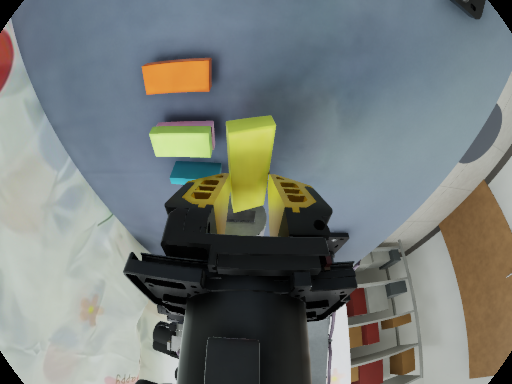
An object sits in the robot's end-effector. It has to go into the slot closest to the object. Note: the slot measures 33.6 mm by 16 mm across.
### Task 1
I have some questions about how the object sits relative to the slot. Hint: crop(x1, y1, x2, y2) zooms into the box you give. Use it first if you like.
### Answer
crop(140, 70, 310, 240)
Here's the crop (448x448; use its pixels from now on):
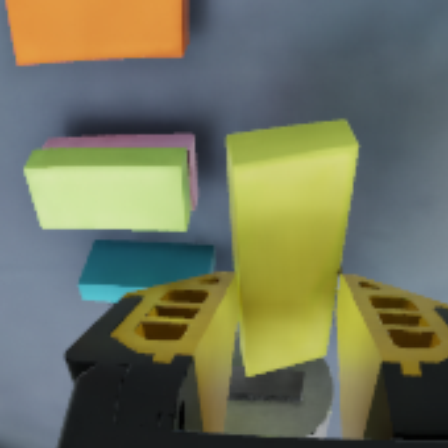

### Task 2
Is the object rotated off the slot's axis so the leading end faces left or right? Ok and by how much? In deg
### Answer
0.8° right

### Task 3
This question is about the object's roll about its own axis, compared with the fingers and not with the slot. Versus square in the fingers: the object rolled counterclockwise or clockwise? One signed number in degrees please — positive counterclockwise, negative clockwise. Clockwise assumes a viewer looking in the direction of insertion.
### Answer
+18.0

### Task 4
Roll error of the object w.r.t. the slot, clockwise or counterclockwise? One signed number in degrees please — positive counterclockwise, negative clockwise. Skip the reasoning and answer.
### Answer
+18.8

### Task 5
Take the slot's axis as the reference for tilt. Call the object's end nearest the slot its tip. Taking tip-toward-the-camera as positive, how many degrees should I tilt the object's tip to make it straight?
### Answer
4.1 degrees

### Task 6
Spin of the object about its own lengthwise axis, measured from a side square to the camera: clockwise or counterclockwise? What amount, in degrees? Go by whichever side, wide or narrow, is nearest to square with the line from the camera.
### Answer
18.0° counterclockwise
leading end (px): (283, 353)
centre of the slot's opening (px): (261, 385)
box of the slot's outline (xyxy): [217, 366, 304, 401]
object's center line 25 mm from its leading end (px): (285, 313)
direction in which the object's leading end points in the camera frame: [-0.06, 0.57, 0.82]
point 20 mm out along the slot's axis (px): (261, 356)
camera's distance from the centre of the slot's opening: 21.5 cm
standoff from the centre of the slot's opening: 22 mm
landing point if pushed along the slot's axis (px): (281, 385)
